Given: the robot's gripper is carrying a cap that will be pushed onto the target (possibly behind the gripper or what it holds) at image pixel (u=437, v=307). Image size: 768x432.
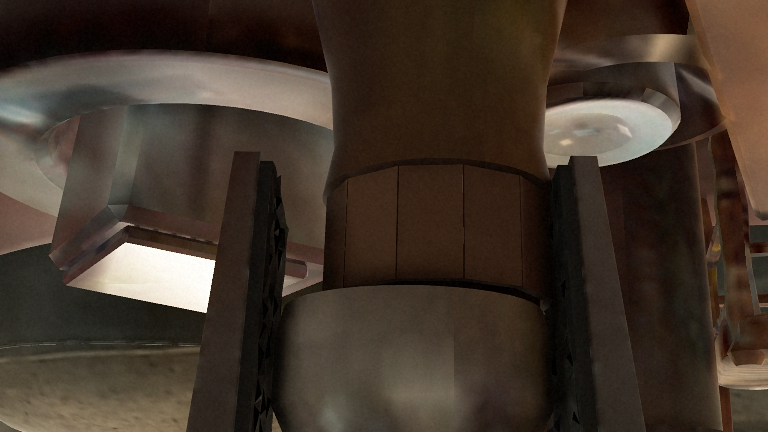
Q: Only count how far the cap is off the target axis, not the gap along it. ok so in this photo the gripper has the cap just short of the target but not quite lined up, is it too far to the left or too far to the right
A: too far to the left

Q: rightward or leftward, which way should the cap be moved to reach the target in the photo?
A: rightward

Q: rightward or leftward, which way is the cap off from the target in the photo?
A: leftward

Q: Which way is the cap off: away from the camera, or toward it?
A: toward

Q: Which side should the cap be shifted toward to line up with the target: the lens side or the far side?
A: the far side

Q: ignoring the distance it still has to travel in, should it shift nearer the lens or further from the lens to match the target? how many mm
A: further from the lens, 1.9 mm
